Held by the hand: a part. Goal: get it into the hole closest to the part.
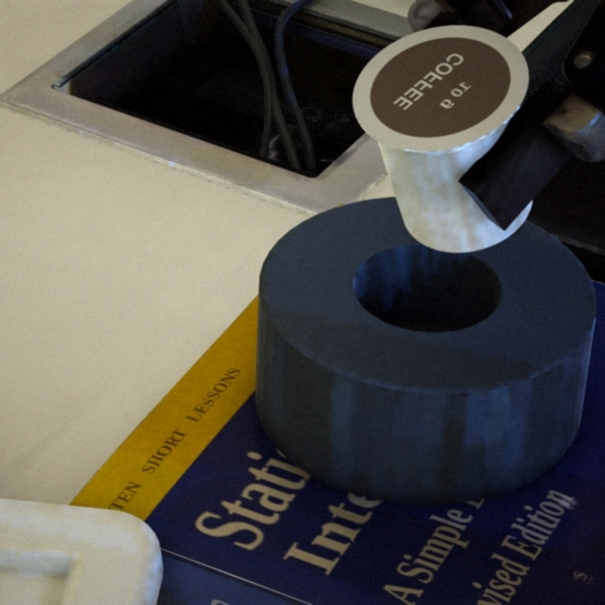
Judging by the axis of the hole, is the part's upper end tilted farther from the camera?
no
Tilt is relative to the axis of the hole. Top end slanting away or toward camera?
toward
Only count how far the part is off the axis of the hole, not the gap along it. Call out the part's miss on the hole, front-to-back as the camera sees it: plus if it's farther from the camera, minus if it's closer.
-12 mm
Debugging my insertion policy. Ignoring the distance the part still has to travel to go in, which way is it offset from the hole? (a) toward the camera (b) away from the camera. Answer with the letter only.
a
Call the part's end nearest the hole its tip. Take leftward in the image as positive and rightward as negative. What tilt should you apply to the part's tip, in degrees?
13°
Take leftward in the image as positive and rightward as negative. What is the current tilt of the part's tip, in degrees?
-13°
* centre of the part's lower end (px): (467, 205)
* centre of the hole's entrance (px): (427, 287)
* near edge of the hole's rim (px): (423, 331)
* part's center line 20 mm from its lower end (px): (456, 156)
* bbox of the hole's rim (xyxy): [353, 244, 502, 332]
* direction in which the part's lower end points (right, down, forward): [0.21, 0.65, 0.73]
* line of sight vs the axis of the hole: 55°
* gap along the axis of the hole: 38 mm
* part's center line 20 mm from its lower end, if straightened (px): (473, 145)
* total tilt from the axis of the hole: 19°
